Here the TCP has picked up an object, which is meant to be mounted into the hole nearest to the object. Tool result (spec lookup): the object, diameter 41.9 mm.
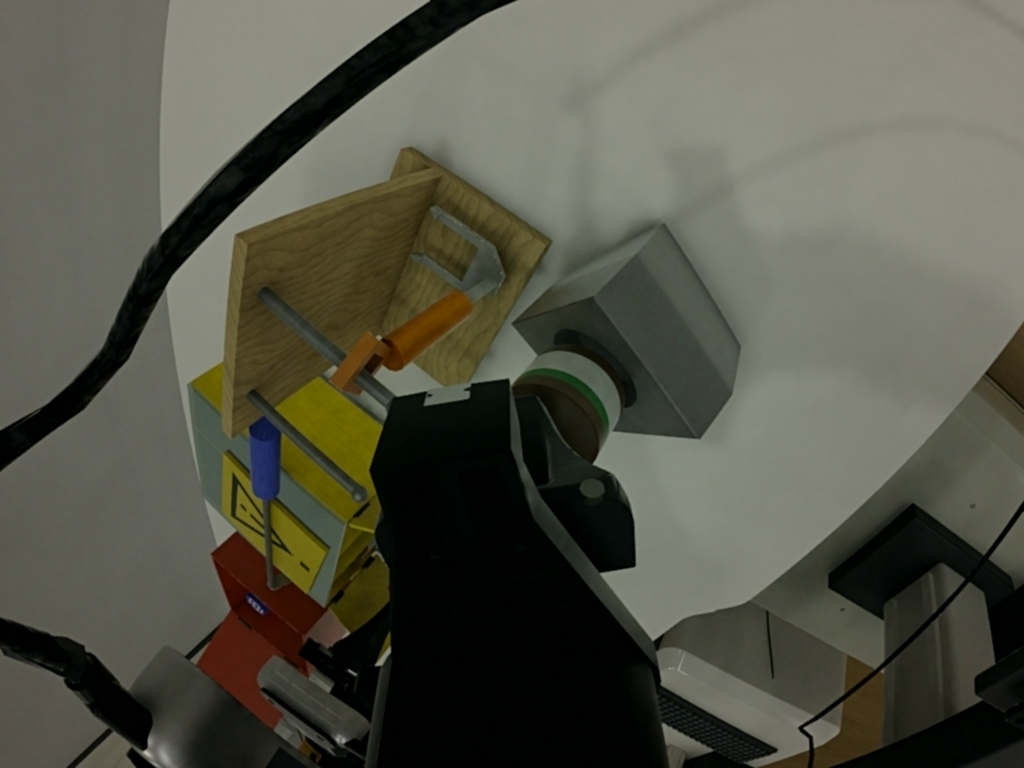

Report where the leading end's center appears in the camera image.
[577, 387]
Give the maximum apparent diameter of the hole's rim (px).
106 px
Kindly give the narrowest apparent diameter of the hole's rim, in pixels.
44 px
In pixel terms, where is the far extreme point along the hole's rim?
[580, 384]
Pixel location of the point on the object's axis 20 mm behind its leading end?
[558, 414]
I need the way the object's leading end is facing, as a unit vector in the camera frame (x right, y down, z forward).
[0.46, -0.52, 0.72]
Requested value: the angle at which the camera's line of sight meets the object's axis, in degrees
40 degrees
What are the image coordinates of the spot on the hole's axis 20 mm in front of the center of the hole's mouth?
[563, 402]
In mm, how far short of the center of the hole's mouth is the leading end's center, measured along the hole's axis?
10.9 mm
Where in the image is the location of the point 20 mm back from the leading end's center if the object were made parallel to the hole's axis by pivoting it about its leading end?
[546, 421]
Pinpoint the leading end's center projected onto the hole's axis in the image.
[577, 387]
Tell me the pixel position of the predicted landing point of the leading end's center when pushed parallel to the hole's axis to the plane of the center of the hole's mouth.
[594, 369]
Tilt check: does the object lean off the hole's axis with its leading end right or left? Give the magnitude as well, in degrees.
Left, 5 degrees
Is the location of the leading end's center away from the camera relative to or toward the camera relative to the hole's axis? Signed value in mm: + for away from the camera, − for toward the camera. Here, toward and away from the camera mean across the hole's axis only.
-0.4
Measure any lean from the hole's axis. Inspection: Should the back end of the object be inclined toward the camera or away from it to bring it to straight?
The back end should be inclined 28° away from the camera.
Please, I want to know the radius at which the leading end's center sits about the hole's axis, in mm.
0.4 mm
